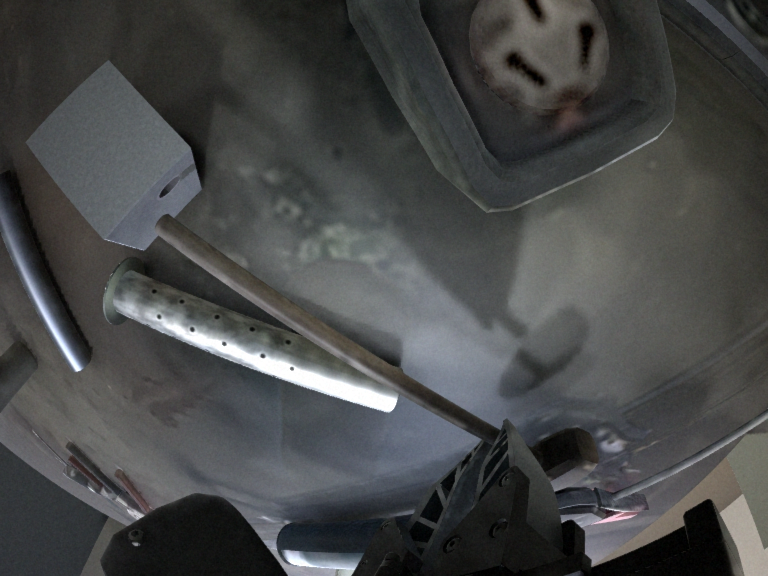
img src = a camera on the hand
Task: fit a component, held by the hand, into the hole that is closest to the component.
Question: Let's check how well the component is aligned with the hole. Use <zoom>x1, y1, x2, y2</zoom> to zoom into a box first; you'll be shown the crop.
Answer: <zoom>80, 170, 210, 300</zoom>
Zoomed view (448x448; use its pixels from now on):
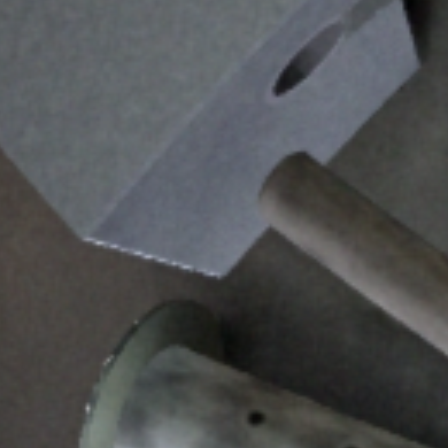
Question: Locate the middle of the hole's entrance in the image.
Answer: (308, 58)
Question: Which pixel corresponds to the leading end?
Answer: (276, 179)
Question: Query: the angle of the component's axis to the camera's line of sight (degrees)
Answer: 71
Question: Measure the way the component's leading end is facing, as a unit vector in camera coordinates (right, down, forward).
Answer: [-0.79, -0.54, -0.28]
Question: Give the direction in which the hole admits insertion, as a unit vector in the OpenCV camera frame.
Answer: [-0.66, -0.67, -0.33]
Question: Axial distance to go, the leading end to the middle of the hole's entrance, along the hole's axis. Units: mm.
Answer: 7.4 mm
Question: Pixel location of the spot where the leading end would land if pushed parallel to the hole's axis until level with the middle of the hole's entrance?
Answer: (224, 125)
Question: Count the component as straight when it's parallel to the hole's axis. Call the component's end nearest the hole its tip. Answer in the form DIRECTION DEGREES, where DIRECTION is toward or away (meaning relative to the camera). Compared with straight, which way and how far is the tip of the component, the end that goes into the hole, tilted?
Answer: away 5
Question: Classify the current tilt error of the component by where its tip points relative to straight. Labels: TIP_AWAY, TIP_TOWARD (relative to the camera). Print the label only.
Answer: TIP_AWAY
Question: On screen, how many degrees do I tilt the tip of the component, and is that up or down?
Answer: 9°, up
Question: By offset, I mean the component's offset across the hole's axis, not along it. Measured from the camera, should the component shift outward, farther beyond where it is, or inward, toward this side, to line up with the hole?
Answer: Outward
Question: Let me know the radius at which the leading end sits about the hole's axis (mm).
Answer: 11.3
